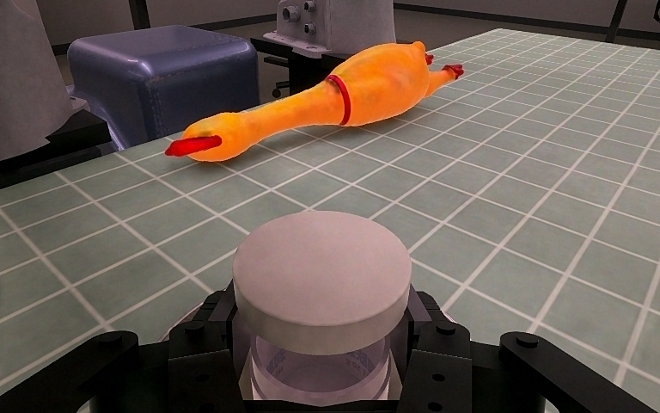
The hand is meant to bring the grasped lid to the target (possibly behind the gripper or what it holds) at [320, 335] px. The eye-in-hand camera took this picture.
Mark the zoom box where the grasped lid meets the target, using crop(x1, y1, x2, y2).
crop(200, 160, 440, 400)
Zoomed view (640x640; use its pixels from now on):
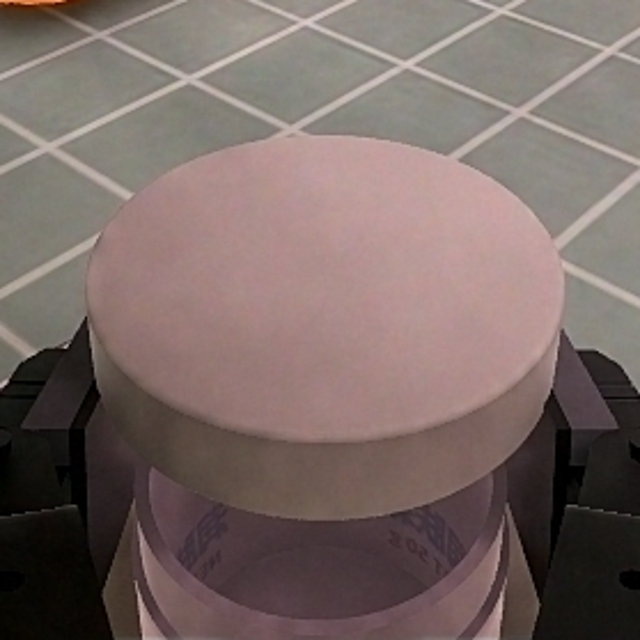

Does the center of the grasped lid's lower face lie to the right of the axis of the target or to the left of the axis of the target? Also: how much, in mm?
0.3 mm right

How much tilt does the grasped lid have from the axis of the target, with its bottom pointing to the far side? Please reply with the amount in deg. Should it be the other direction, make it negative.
0

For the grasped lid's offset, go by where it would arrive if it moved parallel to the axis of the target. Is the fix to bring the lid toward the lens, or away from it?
Toward the lens, 3.2 mm.

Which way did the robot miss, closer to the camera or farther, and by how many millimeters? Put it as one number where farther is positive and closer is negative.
+3.2 mm
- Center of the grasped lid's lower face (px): (325, 336)
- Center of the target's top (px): (321, 466)
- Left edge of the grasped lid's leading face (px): (97, 335)
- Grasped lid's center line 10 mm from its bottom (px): (326, 269)
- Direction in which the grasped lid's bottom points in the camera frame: [-0.02, 0.85, 0.52]
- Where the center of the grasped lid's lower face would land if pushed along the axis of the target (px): (324, 446)
